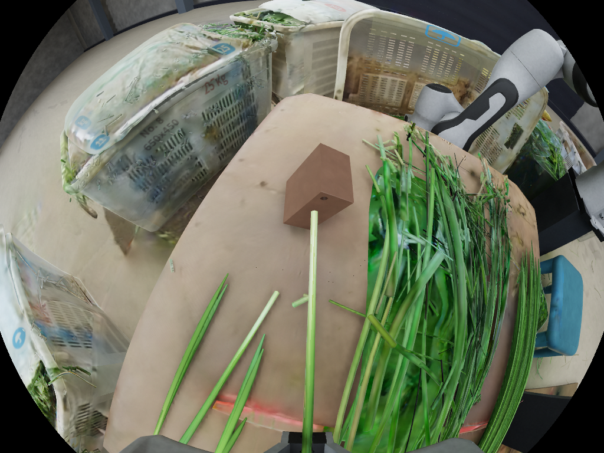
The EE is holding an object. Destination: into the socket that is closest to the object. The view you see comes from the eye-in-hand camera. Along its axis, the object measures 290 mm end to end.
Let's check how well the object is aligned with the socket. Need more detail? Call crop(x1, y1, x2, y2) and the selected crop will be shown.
crop(270, 170, 370, 270)
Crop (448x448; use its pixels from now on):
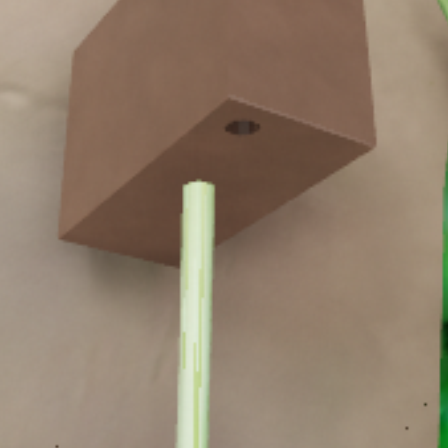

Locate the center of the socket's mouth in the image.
[242, 127]

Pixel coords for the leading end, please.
[198, 180]

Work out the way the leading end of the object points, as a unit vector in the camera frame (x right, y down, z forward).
[0.03, -0.96, 0.27]

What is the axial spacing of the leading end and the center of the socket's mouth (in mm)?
10 mm

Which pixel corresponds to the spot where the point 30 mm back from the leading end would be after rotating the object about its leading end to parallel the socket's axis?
[195, 363]

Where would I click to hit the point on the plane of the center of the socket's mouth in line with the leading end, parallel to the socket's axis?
[199, 126]

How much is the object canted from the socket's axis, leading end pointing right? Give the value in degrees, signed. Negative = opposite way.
0

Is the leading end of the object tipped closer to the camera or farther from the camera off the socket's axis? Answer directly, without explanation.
Closer

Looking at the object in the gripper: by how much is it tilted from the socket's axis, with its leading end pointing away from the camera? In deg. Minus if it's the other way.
-7
